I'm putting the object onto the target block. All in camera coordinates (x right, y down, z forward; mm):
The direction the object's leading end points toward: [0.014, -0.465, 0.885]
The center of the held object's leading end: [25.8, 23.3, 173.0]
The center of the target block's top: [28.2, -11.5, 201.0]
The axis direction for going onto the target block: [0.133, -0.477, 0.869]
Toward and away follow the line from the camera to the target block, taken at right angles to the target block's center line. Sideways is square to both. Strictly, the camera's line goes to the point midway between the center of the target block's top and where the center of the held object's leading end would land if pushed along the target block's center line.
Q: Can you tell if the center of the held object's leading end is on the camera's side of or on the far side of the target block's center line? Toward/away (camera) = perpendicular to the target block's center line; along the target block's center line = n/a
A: Far side
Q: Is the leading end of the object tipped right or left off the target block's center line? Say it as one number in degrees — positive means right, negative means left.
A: -6.9
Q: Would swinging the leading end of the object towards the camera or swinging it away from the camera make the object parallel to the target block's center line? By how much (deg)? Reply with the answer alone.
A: 0.7° towards
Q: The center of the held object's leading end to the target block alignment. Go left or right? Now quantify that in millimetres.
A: 2.2 mm left
